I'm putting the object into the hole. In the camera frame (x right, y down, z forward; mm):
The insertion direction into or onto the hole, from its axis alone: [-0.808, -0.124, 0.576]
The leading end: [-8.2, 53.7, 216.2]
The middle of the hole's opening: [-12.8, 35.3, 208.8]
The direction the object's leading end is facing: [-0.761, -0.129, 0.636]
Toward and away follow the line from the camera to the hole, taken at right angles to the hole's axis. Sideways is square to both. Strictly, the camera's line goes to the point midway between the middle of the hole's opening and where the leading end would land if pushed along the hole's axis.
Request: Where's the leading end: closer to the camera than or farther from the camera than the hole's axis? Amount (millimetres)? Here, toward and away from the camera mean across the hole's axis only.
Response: Farther, 14.4 mm

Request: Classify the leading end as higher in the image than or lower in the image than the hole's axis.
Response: Lower

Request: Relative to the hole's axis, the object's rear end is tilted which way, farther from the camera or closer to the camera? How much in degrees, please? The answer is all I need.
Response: Closer, 4°
